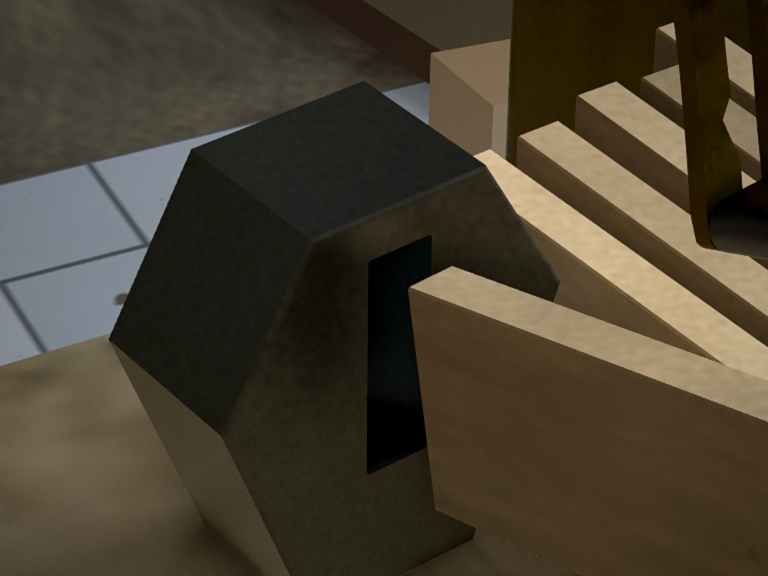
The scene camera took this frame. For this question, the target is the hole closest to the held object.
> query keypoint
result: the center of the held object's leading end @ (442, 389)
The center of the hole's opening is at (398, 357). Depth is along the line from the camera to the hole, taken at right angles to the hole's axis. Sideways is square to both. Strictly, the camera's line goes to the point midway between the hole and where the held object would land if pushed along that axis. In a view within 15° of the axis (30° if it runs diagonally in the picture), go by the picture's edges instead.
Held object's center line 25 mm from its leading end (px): (520, 420)
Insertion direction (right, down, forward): [-0.61, -0.46, 0.64]
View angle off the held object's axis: 47°
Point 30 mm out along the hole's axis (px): (481, 422)
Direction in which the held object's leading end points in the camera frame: [-0.66, -0.25, 0.70]
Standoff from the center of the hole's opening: 14.4 mm
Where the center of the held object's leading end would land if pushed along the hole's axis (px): (403, 358)
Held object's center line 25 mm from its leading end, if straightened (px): (513, 444)

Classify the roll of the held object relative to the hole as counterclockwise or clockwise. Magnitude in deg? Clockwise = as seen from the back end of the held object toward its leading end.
1° clockwise

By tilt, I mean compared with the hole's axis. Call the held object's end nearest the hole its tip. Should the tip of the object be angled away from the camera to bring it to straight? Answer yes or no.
no

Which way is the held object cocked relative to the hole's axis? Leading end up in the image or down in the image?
Down

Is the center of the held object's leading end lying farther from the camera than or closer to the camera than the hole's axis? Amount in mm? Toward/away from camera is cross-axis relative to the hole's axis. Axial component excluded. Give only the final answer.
1.7 mm farther

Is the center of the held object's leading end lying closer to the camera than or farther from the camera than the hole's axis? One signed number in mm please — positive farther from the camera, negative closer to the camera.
1.7
